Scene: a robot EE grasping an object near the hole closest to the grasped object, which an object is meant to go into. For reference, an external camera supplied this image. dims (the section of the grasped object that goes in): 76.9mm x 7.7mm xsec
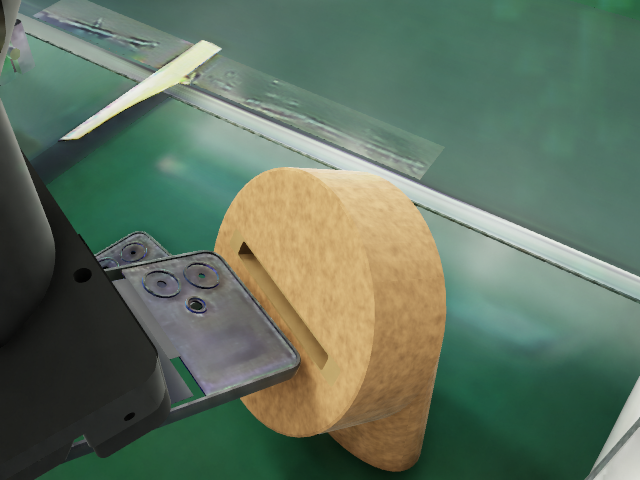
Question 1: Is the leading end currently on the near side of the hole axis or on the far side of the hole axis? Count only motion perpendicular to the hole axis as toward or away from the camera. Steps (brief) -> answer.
Leading end at (257, 307), hole at (279, 301)
Gap along the axis ≈ 6.0 mm
Pushed straight in, it lands at (268, 306)
Its miss has a component of 11.7 px to the far side
Scale that way ≈ 1.32 px/mm
Offset = 11.7 / 1.32 = 8.9 mm
=> far side
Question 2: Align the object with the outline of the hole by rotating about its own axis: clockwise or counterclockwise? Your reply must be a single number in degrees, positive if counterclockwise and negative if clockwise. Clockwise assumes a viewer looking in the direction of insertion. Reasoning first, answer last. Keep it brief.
Across its leading end, its midline runs from (217, 257) to (301, 362)
Matched to the hole, that would run from (217, 259) to (302, 359)
So it's rolled about 3° clockwise
=> 3
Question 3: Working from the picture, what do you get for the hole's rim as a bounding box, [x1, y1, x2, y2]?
[237, 240, 329, 371]
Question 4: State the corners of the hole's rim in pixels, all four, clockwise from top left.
(243, 240), (329, 356), (321, 371), (237, 254)
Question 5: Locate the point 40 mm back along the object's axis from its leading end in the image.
(181, 329)
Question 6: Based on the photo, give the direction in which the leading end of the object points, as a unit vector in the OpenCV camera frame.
[0.74, -0.17, 0.65]
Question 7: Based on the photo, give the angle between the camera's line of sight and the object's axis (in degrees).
55°
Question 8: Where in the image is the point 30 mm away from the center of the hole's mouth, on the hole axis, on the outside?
(222, 306)
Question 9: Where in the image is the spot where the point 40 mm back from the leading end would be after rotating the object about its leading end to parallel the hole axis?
(178, 314)
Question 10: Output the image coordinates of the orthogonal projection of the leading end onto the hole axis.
(269, 302)
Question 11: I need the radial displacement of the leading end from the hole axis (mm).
9.0 mm
